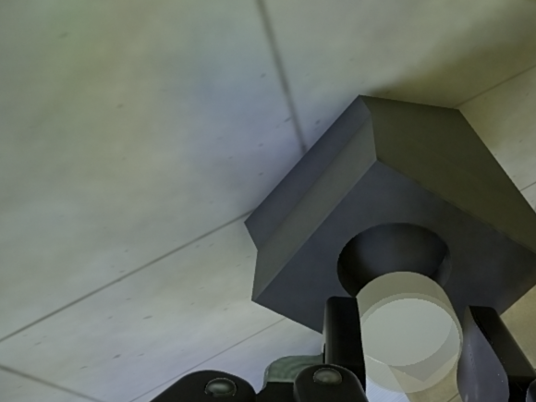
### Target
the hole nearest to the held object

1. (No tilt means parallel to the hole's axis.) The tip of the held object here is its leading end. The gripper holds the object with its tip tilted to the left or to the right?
The tip is tilted to the left.
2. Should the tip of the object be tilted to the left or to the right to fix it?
The tip should be tilted to the right.
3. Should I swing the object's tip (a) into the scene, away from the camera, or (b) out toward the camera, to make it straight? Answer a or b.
b
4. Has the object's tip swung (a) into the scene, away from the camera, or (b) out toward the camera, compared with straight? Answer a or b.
a
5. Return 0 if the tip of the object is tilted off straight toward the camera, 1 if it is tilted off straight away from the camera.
1
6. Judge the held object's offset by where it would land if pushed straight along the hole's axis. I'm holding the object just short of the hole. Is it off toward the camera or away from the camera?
It's off away from the camera.
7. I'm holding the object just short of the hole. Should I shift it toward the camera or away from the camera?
I should shift it toward the camera.
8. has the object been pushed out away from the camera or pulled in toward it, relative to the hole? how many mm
pushed out away from the camera, 11.1 mm
